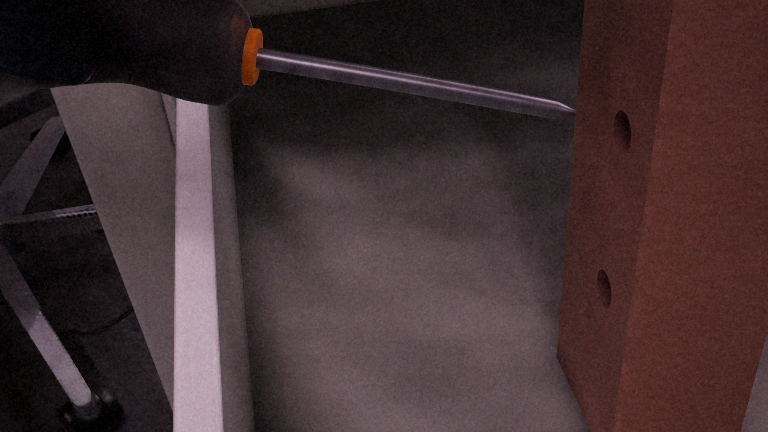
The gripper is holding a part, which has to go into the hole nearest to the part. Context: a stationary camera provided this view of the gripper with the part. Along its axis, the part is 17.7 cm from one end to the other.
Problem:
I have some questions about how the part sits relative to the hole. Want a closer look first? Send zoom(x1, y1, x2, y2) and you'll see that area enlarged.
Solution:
zoom(450, 20, 660, 230)
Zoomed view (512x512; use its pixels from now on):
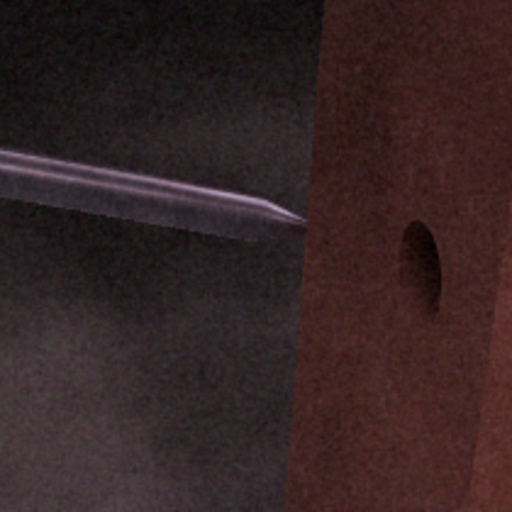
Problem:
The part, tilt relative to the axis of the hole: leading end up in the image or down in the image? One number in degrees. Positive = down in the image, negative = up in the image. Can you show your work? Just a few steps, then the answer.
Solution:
Leading end at (305, 225)
20 mm back along its center line: (84, 189)
If it were straight, that would be at (85, 250)
The difference has a component of 61.2 px up in the image
At about 11.39 px/mm, that's 61.2 / 11.39 = 5.4 mm
Its rear end leans asin(5.4 / 20) = 16° that way, so its leading end points down in the image
Answer: 16
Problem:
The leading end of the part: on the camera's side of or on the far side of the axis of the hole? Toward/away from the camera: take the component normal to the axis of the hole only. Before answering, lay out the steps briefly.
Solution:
Leading end at (305, 225), hole at (419, 274)
Gap along the axis ≈ 8.9 mm
Pushed straight in, it lands at (402, 214)
Its miss has a component of 11.6 px away from the camera
Scale that way ≈ 4.36 px/mm
Offset = 11.6 / 4.36 = 2.7 mm
Answer: Far side
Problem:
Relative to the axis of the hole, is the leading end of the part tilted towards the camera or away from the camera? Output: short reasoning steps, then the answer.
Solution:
If it were straight, the part would be seen about 71° from end-on
It's seen about 76° from end-on
Its rear end leans 76 - 71 = 5° away from the camera, so its leading end points towards the camera
Answer: Towards
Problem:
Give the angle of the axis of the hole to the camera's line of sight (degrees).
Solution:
68
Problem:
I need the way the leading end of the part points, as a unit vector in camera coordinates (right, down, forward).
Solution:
[0.99, 0.16, 0.03]
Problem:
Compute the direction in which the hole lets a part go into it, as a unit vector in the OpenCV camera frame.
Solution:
[0.99, -0.12, 0.08]
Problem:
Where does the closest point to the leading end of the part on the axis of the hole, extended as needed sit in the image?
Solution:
(321, 286)
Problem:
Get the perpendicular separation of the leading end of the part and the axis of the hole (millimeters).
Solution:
6.1
